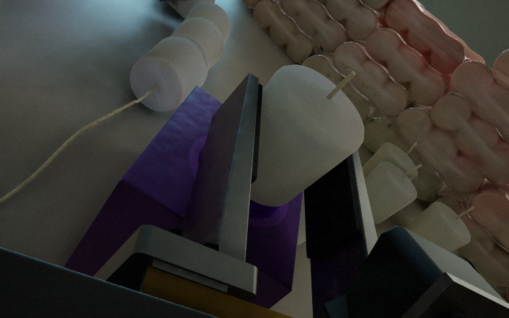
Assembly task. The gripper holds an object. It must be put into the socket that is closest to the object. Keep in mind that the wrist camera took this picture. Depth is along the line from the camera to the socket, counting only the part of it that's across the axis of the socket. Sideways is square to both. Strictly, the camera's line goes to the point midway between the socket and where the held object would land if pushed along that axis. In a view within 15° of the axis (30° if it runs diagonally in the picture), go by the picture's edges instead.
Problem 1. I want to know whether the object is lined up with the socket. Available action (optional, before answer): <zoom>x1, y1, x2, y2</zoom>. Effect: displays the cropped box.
<zoom>130, 0, 420, 290</zoom>
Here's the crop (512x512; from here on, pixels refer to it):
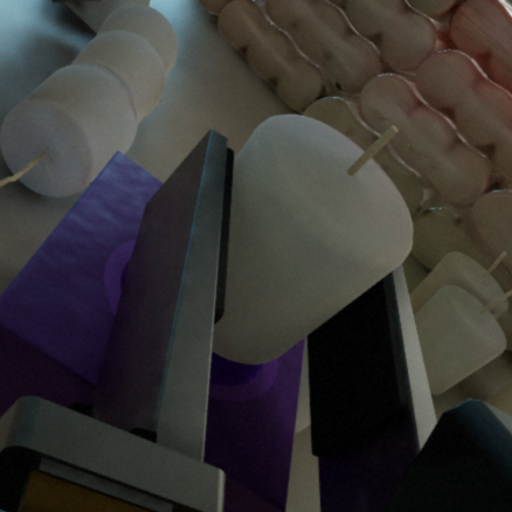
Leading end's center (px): (225, 303)
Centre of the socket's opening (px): (195, 314)
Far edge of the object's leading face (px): (254, 271)
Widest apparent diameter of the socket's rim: 172 px
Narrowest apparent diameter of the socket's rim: 96 px
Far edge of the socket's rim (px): (225, 283)
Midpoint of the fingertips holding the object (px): (273, 228)
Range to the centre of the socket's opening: 16.3 cm
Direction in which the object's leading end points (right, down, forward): [-0.53, 0.58, 0.62]
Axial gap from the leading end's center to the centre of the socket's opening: 4.1 mm
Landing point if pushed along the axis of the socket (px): (215, 314)
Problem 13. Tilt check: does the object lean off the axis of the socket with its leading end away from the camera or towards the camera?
Away
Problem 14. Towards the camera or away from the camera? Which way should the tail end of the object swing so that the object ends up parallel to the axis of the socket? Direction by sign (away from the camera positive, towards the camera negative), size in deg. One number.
8
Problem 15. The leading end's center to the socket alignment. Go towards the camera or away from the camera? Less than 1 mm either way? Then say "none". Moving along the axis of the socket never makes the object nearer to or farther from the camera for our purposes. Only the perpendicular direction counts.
Towards
